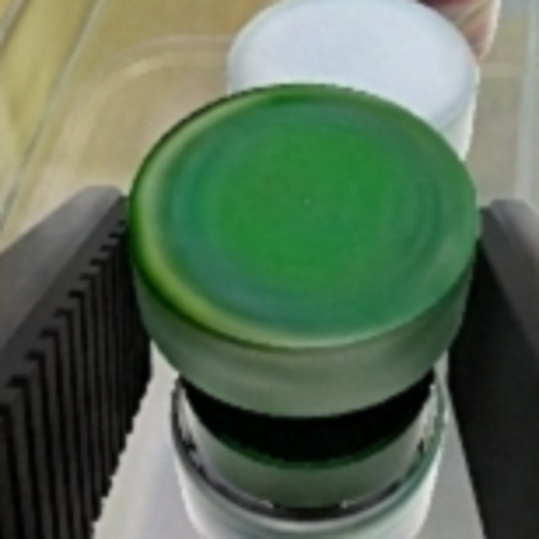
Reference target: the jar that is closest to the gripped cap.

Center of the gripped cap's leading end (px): (302, 275)
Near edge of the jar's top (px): (307, 472)
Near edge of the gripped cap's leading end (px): (302, 419)
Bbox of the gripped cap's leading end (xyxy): [136, 155, 466, 418]
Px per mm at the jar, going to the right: 9.2
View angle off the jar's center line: 33°
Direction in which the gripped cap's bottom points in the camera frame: [-0.03, 0.44, 0.90]
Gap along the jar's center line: 11.1 mm
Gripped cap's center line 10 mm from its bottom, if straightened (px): (302, 211)
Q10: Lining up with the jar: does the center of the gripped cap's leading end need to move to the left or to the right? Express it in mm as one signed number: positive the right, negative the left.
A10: 0.5
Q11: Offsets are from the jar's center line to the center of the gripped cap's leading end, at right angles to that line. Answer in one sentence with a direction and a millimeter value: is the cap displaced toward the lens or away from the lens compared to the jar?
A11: It is displaced 2.7 mm away from the lens.
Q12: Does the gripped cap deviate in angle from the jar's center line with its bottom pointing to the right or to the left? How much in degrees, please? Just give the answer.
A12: 1° left
